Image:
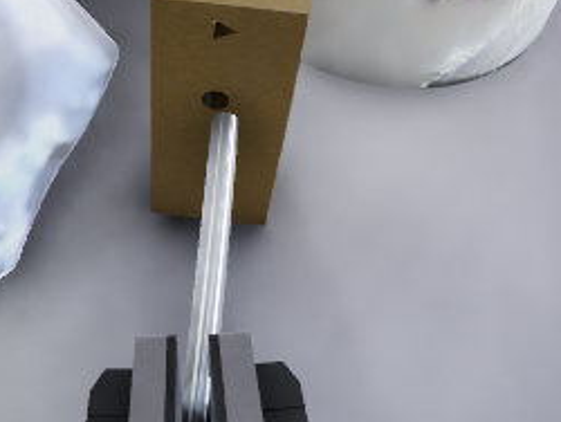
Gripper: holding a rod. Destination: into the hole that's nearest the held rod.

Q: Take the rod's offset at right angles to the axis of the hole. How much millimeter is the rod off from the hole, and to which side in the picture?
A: 2.7 mm to the right
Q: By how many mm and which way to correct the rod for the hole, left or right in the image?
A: 2.7 mm left
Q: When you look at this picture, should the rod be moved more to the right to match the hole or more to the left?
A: left
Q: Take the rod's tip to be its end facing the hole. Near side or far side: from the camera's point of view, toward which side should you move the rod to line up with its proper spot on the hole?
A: Near side
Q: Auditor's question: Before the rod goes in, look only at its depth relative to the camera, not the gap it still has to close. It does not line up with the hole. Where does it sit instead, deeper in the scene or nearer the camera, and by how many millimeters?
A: Deeper in the scene, 2.0 mm
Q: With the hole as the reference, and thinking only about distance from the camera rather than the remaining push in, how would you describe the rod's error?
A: Further from the camera than the target
